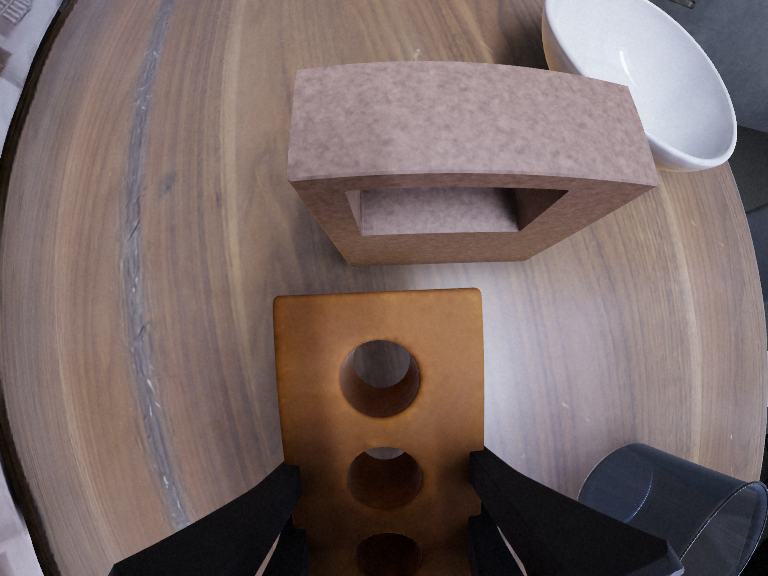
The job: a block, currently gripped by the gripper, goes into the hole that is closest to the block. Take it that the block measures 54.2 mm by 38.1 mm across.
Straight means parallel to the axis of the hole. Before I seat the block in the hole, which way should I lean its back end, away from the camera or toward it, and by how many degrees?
Toward the camera, by 2.7 degrees.
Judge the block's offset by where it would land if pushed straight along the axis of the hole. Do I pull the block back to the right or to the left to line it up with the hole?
right
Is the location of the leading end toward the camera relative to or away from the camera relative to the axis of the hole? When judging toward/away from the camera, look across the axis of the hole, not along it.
Away
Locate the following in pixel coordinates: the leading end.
(377, 295)
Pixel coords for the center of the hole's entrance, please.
(451, 214)
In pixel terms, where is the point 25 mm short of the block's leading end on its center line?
(381, 376)
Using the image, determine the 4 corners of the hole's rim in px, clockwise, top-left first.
(344, 191), (570, 190), (519, 231), (361, 235)
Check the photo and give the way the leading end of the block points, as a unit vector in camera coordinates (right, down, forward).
[-0.04, -1.00, 0.07]
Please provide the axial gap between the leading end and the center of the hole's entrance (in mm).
21.8
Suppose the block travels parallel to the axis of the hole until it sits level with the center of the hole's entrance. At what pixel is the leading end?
(375, 225)
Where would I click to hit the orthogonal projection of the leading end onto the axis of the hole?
(457, 288)
